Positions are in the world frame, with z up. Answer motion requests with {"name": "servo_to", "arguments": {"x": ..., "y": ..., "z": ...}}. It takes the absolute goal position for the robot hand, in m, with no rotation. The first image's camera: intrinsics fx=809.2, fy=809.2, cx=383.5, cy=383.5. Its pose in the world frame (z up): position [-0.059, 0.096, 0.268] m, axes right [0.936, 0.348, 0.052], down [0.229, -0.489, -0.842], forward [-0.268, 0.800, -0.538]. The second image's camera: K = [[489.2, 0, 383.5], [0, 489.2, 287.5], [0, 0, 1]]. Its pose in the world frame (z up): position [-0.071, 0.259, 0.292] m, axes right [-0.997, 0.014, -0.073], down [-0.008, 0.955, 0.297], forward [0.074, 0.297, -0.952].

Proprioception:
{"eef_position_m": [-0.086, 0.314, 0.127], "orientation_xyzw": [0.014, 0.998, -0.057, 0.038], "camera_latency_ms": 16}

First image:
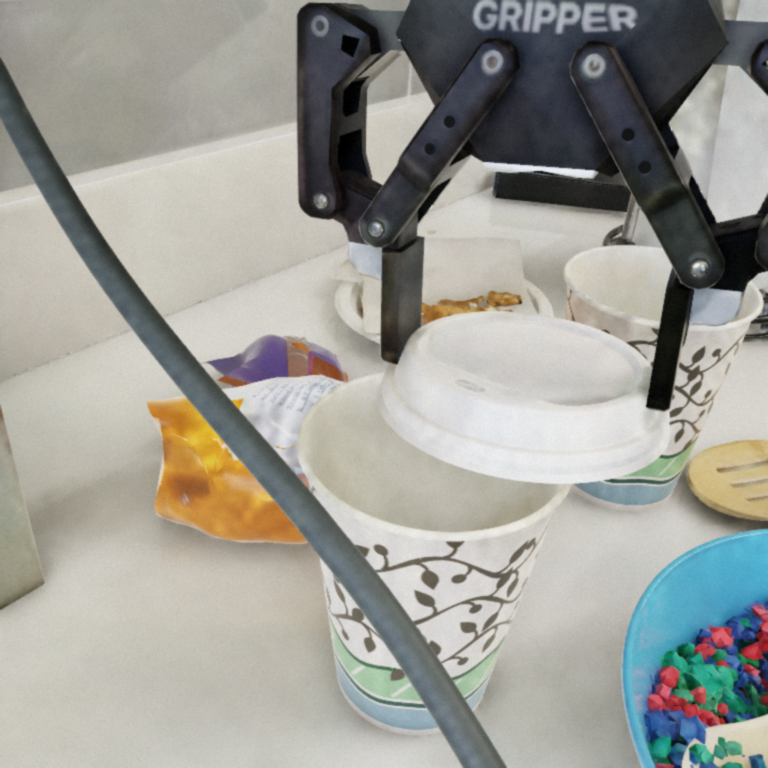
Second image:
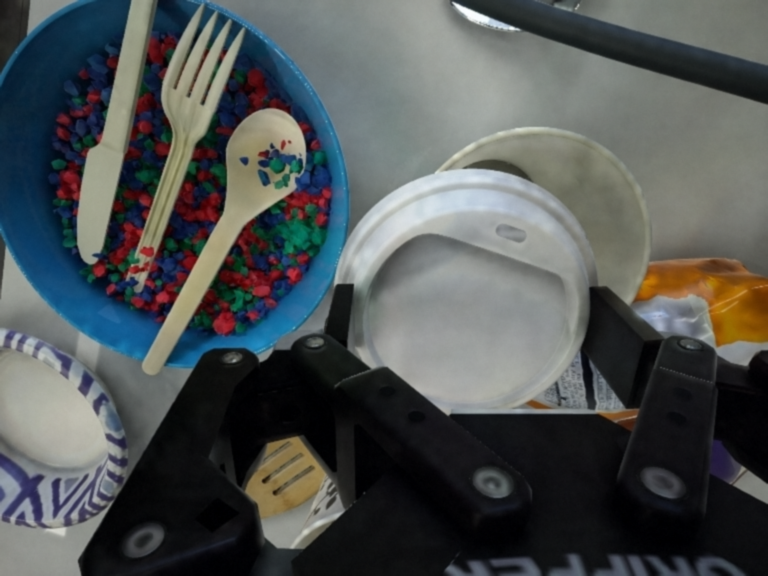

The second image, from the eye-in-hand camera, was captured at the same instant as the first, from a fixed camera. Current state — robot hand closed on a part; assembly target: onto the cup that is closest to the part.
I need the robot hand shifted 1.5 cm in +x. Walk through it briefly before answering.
Now at [-0.086, 0.314, 0.127]
Move by [0.015, 0.000, 0.000]
x: -0.086 + 0.015 = -0.071
y: 0.314 + 0.000 = 0.314
z: 0.127 + 0.000 = 0.127
=> {"name": "servo_to", "arguments": {"x": -0.071, "y": 0.314, "z": 0.127}}

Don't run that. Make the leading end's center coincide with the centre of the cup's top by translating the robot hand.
{"name": "servo_to", "arguments": {"x": -0.109, "y": 0.300, "z": 0.115}}
